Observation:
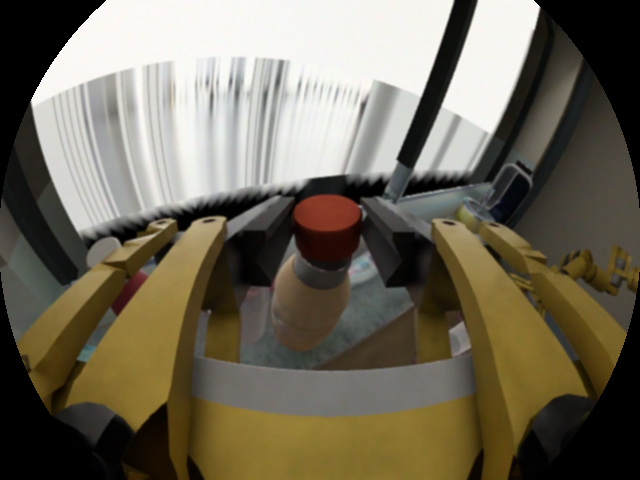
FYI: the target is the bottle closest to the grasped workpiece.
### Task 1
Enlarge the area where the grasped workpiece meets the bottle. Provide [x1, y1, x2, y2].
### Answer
[260, 200, 370, 310]
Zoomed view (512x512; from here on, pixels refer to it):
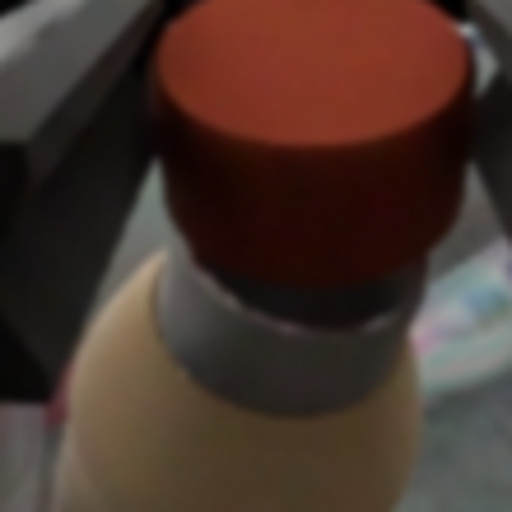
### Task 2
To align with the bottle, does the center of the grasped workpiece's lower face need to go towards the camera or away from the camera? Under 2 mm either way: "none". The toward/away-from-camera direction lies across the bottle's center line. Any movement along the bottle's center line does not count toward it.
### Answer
Towards
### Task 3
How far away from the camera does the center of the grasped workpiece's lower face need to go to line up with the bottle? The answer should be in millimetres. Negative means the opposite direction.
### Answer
-3.8
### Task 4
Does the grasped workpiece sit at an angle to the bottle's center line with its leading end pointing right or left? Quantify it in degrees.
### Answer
Right, 15 degrees
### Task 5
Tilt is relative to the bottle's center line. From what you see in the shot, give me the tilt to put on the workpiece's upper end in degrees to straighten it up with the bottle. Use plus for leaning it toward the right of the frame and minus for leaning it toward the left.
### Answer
15°
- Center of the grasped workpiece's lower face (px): (314, 177)
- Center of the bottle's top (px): (307, 232)
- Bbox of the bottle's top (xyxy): [172, 139, 435, 342]
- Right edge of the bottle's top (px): (434, 275)
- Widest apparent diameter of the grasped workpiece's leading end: 303 px
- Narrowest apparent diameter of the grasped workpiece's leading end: 196 px
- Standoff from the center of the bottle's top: 6.3 mm
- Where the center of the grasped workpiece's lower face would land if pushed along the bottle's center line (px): (303, 209)
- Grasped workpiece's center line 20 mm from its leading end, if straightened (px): (353, 60)
